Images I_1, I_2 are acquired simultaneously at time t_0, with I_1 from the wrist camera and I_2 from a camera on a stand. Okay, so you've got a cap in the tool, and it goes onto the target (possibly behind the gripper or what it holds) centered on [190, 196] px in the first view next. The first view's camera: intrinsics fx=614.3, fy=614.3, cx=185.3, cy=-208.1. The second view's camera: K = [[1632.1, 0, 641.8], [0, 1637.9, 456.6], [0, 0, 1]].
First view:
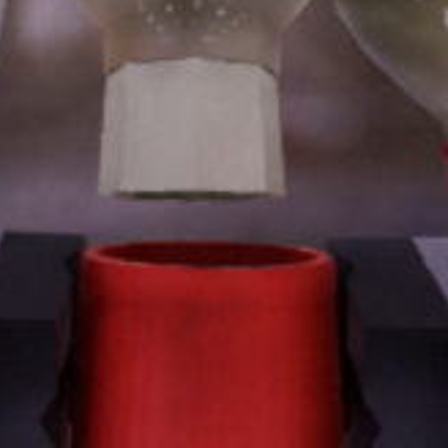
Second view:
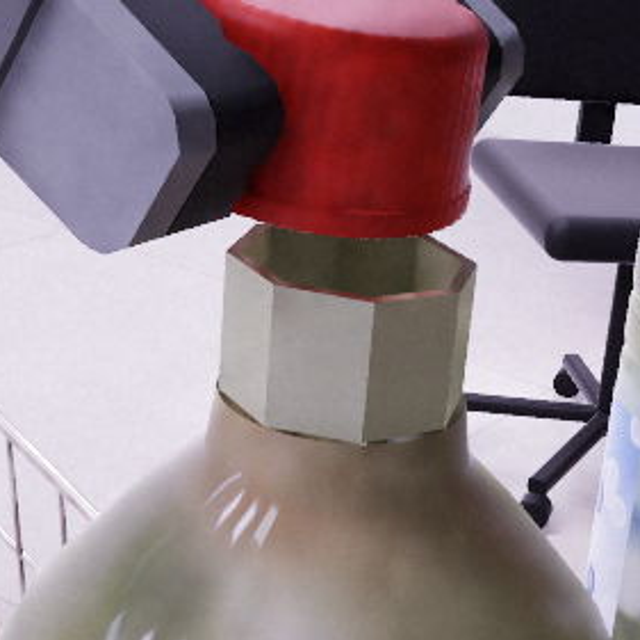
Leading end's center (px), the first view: x=206, y=252
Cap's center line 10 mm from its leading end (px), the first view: x=207, y=362
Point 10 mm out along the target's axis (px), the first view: x=190, y=290
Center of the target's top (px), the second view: x=354, y=257
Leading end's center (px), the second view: x=318, y=179
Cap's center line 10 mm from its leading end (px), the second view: x=331, y=85
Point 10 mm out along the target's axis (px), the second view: x=361, y=161
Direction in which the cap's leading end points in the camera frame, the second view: [-0.22, 0.87, 0.45]
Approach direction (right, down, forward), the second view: [-0.15, 0.90, 0.41]
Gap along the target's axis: 6.1 mm
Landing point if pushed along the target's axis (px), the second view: x=314, y=236
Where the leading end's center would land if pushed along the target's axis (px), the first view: x=206, y=193
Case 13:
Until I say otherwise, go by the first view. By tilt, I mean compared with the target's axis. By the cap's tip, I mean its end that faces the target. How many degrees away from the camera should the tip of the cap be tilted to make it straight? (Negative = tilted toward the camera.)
5°
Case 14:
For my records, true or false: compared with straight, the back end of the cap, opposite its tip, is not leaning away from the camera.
False
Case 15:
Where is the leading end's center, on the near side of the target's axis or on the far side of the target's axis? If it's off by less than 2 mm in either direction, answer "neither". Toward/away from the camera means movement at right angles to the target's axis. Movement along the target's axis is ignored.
Near side
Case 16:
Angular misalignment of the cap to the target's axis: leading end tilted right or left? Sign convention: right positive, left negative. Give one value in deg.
1
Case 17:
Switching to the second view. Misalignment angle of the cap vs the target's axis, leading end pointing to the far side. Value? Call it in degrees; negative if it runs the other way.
3
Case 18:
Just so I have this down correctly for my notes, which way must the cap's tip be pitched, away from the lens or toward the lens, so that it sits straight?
Toward
